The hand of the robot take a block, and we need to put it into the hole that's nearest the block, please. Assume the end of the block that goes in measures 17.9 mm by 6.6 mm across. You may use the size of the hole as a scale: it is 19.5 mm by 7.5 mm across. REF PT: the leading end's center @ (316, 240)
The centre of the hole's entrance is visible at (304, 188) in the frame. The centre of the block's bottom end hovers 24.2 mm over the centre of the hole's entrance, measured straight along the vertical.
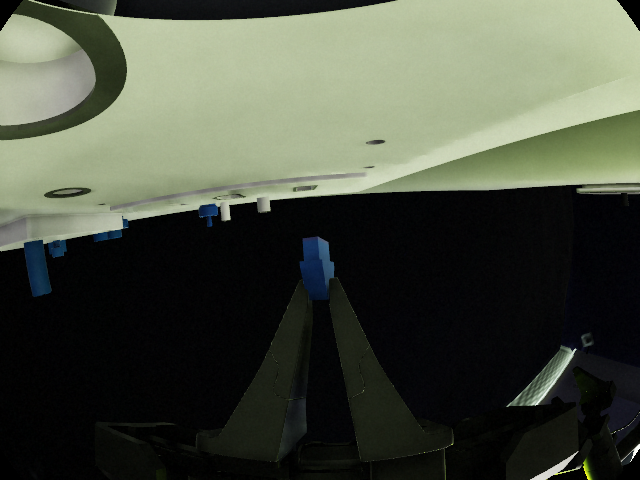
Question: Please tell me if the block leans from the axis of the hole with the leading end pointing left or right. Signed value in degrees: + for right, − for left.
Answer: 1.4
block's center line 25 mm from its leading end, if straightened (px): (321, 294)
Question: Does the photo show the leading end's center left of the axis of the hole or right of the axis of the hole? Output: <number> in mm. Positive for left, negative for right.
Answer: -3
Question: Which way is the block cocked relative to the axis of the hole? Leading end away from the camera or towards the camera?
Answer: away
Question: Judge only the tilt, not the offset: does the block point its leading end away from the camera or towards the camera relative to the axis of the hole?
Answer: away
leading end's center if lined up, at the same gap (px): (309, 238)
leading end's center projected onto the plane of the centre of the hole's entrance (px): (310, 185)
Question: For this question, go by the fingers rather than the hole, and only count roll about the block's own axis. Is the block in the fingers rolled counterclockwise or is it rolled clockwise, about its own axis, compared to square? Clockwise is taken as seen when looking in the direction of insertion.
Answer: counterclockwise
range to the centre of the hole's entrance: 12.8 cm
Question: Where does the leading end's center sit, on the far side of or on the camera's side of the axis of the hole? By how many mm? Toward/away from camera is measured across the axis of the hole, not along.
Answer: Hard to tell from this view: somewhere between 15 mm to the camera's side and 5 mm to the far side. A closer look or another angle would help.
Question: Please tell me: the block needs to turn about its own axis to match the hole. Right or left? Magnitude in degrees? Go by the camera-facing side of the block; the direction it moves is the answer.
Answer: right, 20.6°
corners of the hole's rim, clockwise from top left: (297, 187), (314, 185), (311, 190), (296, 191)
